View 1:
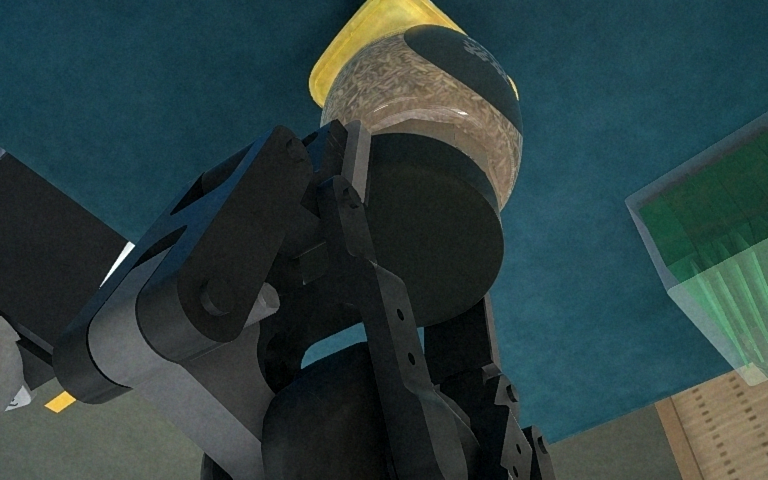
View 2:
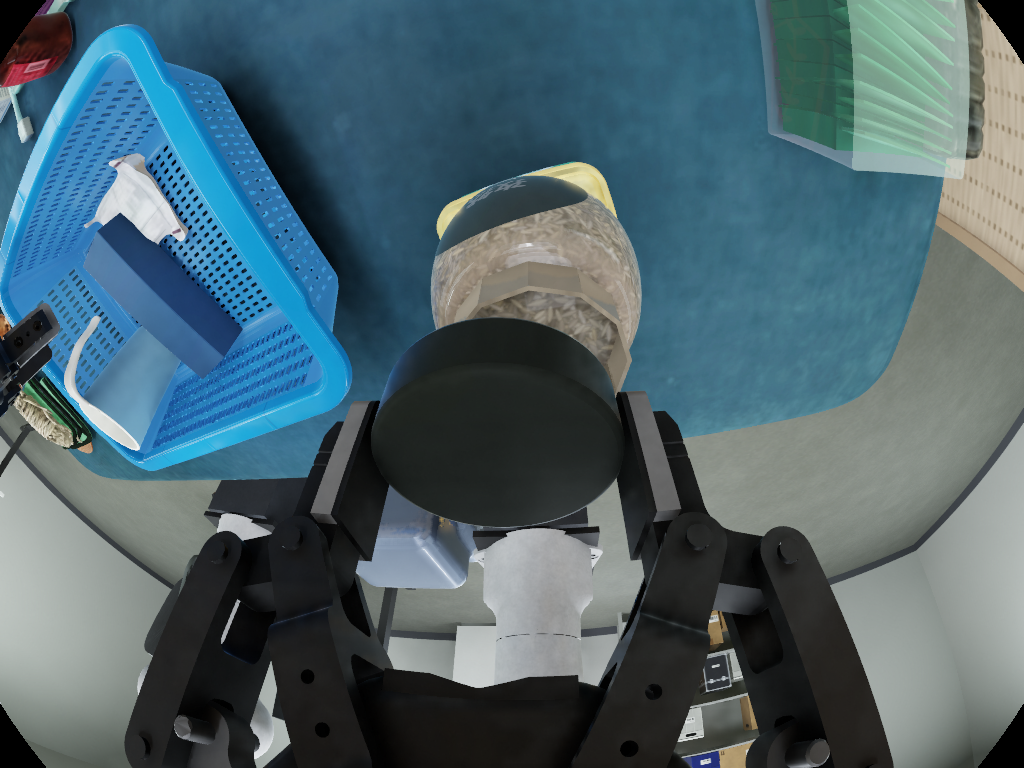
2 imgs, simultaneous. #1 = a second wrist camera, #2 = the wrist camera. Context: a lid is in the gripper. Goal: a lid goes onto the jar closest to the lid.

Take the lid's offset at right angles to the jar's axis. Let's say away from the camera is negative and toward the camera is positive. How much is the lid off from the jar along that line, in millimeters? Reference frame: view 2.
-1.7 mm

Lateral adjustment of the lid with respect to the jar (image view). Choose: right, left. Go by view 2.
Right

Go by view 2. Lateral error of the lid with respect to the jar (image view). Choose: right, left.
Left

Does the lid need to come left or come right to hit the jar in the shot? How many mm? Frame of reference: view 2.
Right, 11.4 mm
